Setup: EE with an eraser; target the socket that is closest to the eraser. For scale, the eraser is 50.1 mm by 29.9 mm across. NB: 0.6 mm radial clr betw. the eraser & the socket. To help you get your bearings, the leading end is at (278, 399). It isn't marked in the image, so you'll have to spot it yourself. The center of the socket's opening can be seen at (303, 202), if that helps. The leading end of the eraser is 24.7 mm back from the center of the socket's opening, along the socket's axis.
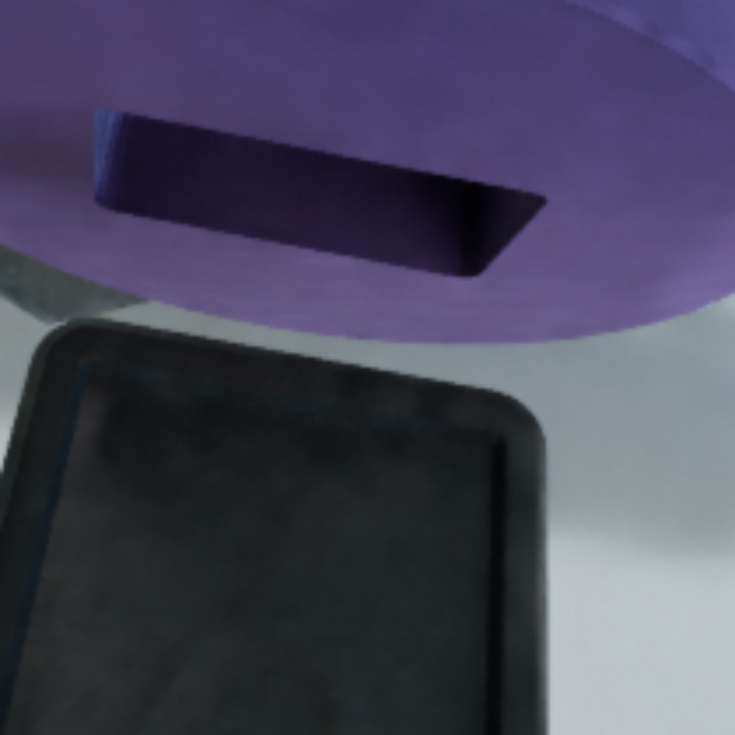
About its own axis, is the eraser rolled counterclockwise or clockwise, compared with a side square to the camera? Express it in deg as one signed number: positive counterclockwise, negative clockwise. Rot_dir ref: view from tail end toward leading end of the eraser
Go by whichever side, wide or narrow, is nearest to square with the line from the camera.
-5.9

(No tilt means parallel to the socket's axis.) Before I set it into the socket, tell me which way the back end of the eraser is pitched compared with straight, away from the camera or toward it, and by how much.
Toward the camera by 7.3°

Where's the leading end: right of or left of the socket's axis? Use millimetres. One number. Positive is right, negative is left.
0.6
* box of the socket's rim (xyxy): [92, 106, 552, 280]
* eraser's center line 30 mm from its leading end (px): (236, 716)
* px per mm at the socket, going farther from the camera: 3.1

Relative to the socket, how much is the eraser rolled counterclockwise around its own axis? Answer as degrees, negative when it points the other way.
0.0

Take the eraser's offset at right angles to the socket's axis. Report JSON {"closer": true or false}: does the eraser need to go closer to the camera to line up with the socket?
{"closer": false}
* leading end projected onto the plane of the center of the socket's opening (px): (311, 187)
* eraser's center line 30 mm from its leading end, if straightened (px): (230, 718)
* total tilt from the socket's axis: 7.3 degrees
